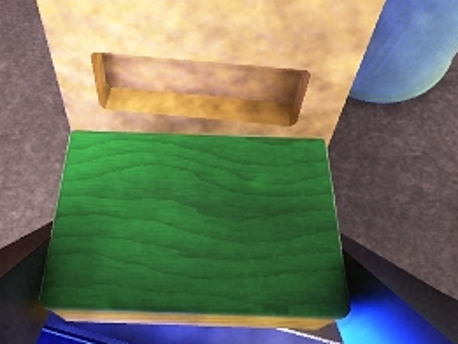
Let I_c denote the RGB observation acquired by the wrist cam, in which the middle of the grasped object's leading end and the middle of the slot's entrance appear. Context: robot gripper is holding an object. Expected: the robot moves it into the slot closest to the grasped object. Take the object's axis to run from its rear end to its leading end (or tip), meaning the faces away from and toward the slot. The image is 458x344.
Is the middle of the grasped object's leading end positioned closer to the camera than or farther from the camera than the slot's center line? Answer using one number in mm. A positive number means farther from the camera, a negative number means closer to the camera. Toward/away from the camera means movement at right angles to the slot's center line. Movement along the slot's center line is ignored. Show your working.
Leading end at (196, 152), slot at (197, 91)
Gap along the axis ≈ 29.6 mm
Pushed straight in, it lands at (204, 83)
Its miss has a component of 8.9 px closer to the camera
Scale that way ≈ 1.98 px/mm
Offset = 8.9 / 1.98 = 4.5 mm
Answer: -4.5

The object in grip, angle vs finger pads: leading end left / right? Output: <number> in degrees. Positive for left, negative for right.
0

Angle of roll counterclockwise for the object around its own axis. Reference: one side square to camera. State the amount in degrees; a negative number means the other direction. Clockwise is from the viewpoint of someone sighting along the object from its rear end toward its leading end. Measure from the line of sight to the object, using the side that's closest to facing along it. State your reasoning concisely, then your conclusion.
Across its leading end, its midline runs from (78, 148) to (315, 156)
Square to the camera, that would run from (78, 149) to (315, 155)
So it's rolled about 1° clockwise
Answer: -1

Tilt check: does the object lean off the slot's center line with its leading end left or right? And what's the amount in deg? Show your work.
Leading end at (196, 152)
30 mm back along its center line: (194, 253)
If it were straight, that would be at (185, 246)
The difference has a component of 10.0 px right
At about 3.79 px/mm, that's 10.0 / 3.79 = 2.6 mm
Its rear end leans asin(2.6 / 30) = 5° that way, so its leading end points left
Answer: left, 5°

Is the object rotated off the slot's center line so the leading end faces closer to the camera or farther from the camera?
closer

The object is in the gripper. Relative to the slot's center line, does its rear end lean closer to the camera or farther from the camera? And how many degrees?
farther, 10°

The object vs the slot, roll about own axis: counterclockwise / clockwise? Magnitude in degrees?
0°

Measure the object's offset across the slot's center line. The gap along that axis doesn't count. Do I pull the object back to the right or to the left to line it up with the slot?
left
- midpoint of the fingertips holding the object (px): (194, 241)
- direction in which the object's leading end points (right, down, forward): [0.03, -0.84, 0.54]
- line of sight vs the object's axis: 64°
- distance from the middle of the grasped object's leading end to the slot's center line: 4.9 mm
